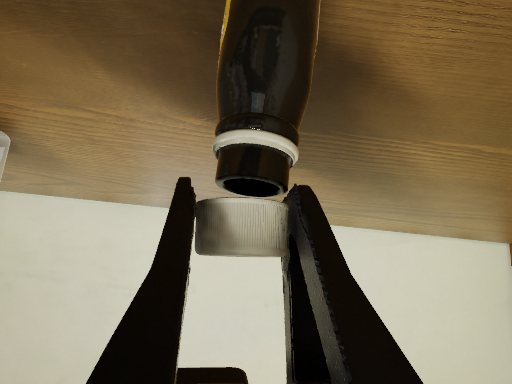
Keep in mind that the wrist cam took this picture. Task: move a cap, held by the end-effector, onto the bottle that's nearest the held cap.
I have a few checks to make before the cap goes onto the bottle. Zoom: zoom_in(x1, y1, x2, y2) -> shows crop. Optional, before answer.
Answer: zoom_in(150, 120, 330, 300)
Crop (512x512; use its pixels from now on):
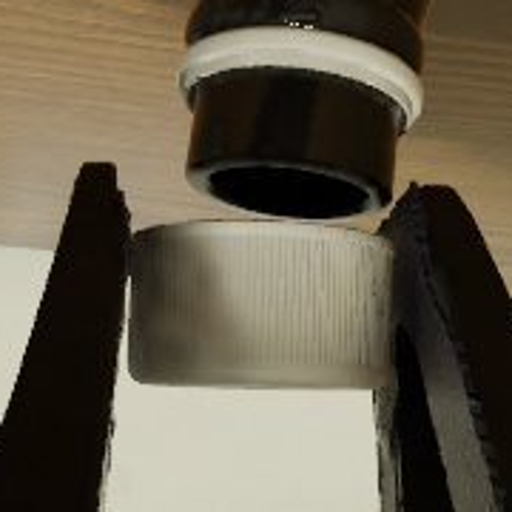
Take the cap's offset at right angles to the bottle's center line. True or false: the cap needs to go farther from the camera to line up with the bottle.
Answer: True
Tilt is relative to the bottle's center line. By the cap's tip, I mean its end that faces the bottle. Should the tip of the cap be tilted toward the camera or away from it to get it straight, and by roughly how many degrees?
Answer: Away from the camera, 5°
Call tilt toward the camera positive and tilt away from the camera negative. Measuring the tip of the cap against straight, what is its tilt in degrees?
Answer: +5°
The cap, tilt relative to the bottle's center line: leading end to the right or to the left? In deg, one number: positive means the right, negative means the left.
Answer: -5
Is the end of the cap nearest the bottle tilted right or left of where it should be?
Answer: left
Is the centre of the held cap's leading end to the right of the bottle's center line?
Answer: No
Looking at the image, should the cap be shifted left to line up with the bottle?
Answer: No
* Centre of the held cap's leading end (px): (262,242)
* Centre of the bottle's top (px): (287,194)
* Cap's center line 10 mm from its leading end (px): (259,331)
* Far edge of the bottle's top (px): (283,222)
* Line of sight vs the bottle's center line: 73 degrees
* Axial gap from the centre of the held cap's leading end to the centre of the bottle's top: 6.4 mm
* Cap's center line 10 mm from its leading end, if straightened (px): (252,329)
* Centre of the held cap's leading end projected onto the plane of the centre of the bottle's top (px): (269,188)
